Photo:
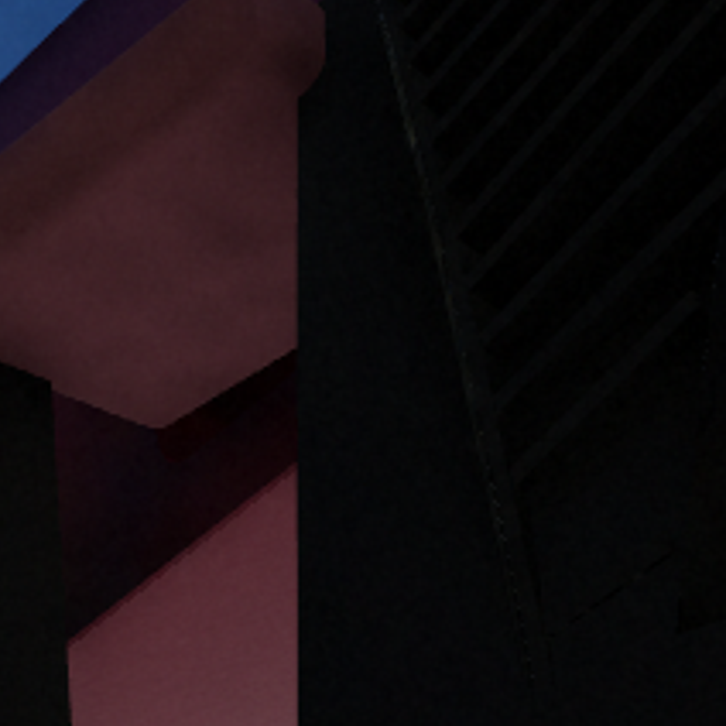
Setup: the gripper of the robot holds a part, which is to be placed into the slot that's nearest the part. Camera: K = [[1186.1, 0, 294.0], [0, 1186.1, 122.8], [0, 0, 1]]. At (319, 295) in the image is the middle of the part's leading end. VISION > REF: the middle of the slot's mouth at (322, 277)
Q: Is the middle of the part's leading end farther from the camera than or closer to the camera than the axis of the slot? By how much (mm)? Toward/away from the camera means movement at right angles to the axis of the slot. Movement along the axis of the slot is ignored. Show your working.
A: Leading end at (319, 295), slot at (322, 277)
Gap along the axis ≈ 6.3 mm
Pushed straight in, it lands at (353, 318)
Its miss has a component of 48.0 px closer to the camera
Scale that way ≈ 6.05 px/mm
Offset = 48.0 / 6.05 = 7.9 mm
Final answer: 7.9 mm closer
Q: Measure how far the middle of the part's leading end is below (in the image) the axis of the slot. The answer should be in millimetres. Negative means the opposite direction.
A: 2.0
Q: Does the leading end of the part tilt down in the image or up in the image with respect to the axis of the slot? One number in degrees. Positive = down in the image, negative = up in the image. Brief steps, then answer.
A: Leading end at (319, 295)
30 mm back along its center line: (112, 183)
If it were straight, that would be at (123, 168)
The difference has a component of 18.6 px down in the image
At about 10.69 px/mm, that's 18.6 / 10.69 = 1.7 mm
Its back end leans asin(1.7 / 30) = 3° that way, so its leading end points up in the image
Final answer: -3
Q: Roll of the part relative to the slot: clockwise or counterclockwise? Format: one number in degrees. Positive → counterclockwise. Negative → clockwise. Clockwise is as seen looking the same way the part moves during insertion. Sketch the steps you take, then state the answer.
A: Across its leading end, its midline runs from (158, 395) to (509, 177)
Matched to the slot, that would run from (164, 435) to (491, 140)
So it's rolled about 12° clockwise
Final answer: -12
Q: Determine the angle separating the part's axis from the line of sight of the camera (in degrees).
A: 47
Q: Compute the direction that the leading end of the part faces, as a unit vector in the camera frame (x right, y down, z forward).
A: [0.66, 0.44, 0.61]
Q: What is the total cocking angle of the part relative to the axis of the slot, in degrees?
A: 3
